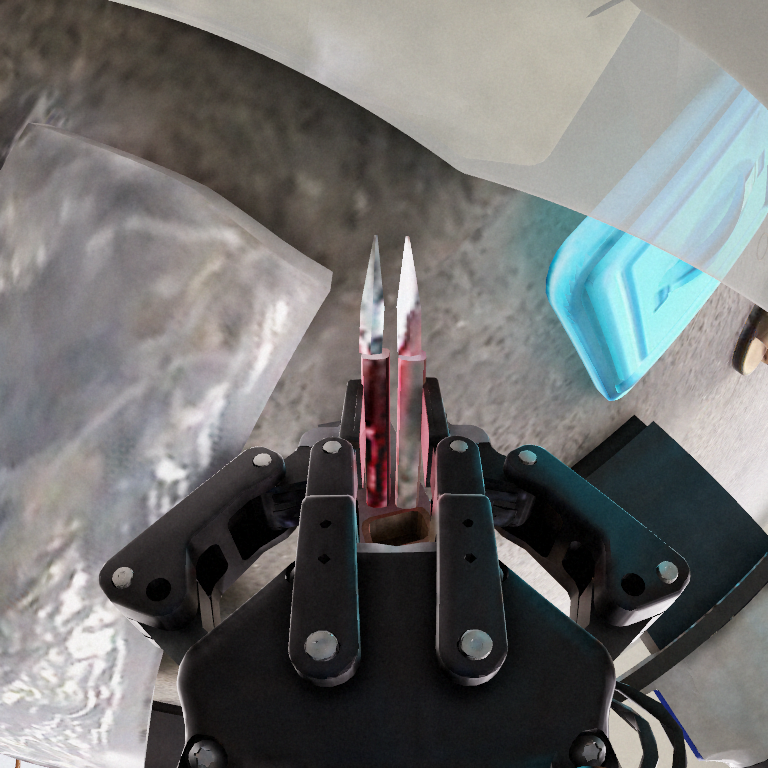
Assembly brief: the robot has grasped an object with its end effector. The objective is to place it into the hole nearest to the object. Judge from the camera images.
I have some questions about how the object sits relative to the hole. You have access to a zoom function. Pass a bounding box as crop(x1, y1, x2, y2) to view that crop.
crop(180, 270, 500, 590)
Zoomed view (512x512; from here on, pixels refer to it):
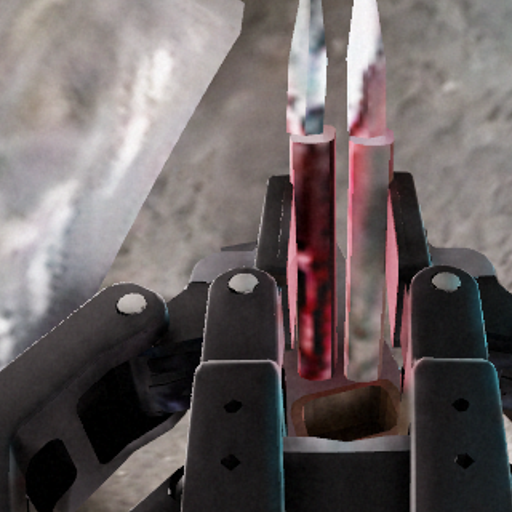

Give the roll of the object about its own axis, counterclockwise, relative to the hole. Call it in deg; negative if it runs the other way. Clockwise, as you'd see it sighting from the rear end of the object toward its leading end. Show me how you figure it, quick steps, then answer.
Across its leading end, its midline runs from (299, 364) to (381, 366)
Matched to the hole, that would run from (300, 372) to (378, 358)
So it's rolled about 18° clockwise
=> -18

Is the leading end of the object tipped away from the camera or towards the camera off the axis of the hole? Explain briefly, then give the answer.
Leading end at (340, 365)
50 mm back along its center line: (342, 190)
If it were straight, that would be at (342, 214)
The difference has a component of 27.4 px away from the camera
At about 2.62 px/mm, that's 27.4 / 2.62 = 10.5 mm
Its rear end leans asin(10.5 / 50) = 12° that way, so its leading end points towards the camera
=> Towards

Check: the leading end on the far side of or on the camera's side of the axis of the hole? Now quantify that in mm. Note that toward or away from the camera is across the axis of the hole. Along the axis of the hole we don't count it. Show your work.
Leading end at (340, 365), hole at (349, 415)
Gap along the axis ≈ 3.0 mm
Pushed straight in, it lands at (340, 372)
Its miss has a component of 42.0 px away from the camera
Scale that way ≈ 3.0 px/mm
Offset = 42.0 / 3.0 = 14.0 mm
=> Far side, 14.0 mm

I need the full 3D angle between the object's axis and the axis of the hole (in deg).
12 deg
